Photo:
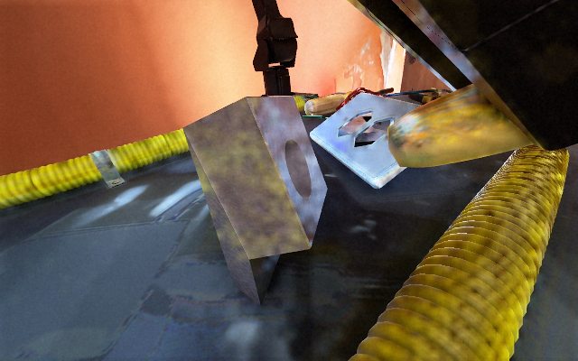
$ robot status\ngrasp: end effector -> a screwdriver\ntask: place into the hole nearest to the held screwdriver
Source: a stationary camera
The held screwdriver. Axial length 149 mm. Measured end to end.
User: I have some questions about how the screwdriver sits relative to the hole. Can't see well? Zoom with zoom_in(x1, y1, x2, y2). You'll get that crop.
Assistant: zoom_in(200, 0, 530, 330)
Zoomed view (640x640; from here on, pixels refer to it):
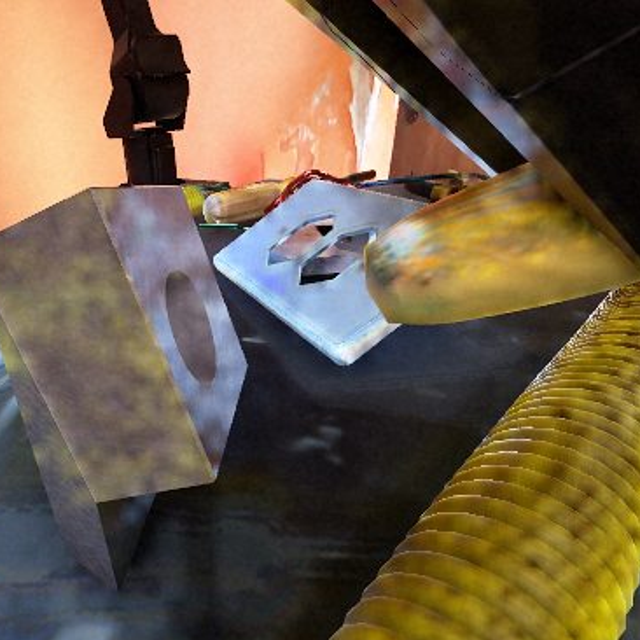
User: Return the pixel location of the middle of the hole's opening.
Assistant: x=193, y=326
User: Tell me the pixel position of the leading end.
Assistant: x=366, y=288
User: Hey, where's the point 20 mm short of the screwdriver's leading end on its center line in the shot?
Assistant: x=510, y=242
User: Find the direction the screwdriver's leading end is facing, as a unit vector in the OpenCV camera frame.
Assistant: [-0.89, 0.28, 0.36]
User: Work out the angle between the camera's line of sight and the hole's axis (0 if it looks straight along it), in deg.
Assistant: 72°
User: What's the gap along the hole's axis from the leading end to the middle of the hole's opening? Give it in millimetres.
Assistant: 29.2 mm
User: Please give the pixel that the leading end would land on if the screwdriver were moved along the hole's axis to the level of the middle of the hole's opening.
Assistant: x=201, y=338
